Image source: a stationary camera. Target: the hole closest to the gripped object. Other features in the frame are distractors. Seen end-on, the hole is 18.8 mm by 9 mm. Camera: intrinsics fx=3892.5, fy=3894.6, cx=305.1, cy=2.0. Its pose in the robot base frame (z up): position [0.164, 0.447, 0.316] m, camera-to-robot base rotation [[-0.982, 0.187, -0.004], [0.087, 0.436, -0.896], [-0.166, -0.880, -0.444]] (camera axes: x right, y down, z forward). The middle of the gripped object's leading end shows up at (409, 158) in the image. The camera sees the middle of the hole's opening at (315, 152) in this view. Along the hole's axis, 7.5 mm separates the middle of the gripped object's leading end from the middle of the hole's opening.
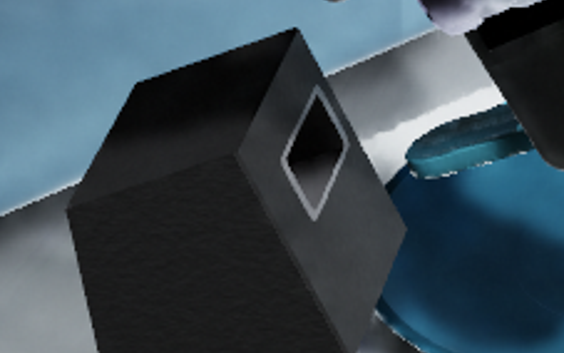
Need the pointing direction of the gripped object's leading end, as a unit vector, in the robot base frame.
[0.91, -0.32, -0.28]
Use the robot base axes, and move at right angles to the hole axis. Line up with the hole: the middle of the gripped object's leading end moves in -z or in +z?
+z
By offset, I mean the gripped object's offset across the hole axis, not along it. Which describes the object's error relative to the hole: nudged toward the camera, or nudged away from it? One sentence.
It's nudged away from the camera.
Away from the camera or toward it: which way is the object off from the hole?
away
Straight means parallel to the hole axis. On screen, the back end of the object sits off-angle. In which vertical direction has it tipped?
Down
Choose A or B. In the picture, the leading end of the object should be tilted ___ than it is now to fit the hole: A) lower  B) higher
A
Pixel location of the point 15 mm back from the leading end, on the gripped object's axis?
(505, 130)
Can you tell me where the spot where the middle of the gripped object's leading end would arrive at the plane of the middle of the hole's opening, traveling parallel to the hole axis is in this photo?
(362, 174)
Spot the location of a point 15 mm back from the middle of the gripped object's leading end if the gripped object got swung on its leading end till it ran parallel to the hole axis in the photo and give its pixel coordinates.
(504, 127)
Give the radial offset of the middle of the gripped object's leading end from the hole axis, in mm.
13.8 mm
